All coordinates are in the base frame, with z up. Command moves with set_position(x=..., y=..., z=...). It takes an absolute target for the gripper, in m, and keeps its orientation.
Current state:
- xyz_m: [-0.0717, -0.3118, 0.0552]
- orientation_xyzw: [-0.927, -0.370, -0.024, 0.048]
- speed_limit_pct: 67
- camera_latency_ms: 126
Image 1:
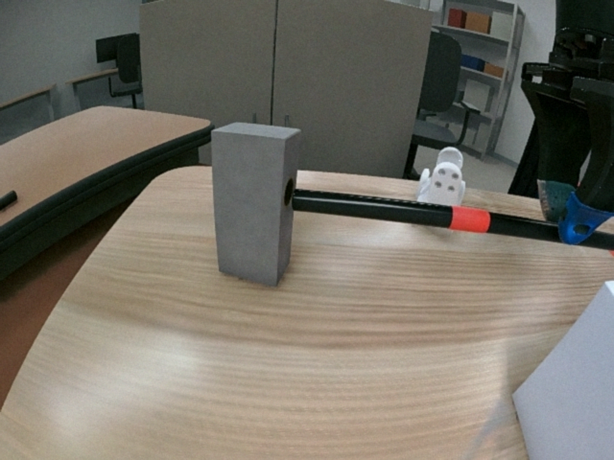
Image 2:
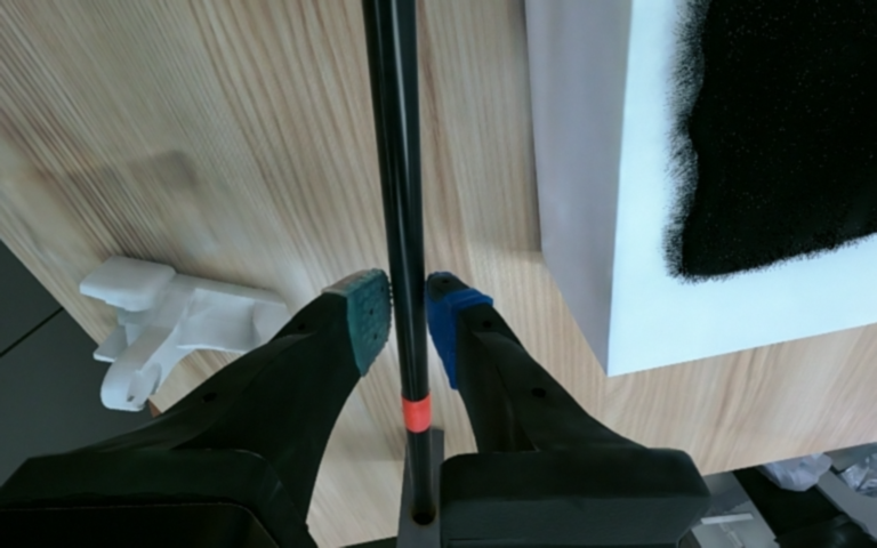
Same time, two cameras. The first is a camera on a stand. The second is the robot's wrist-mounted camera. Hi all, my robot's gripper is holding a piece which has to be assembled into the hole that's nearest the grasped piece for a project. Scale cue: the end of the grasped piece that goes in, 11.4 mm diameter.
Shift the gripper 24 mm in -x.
set_position(x=-0.0957, y=-0.3118, z=0.0552)
